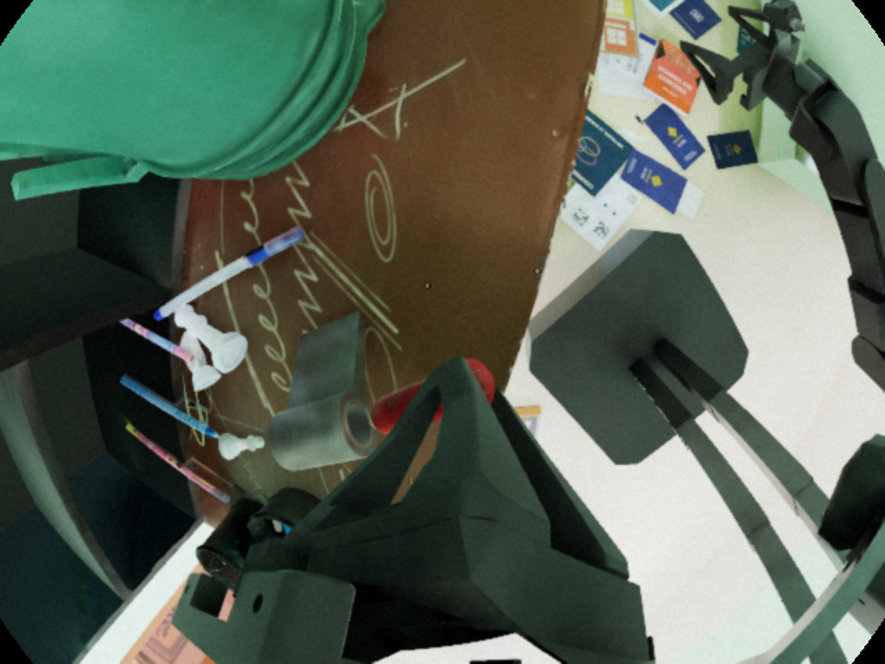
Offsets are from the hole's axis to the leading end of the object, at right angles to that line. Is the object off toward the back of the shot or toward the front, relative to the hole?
Toward the back

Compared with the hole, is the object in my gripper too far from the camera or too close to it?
It's too far from the camera.

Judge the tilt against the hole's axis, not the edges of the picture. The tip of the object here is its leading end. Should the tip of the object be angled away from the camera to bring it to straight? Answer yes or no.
no
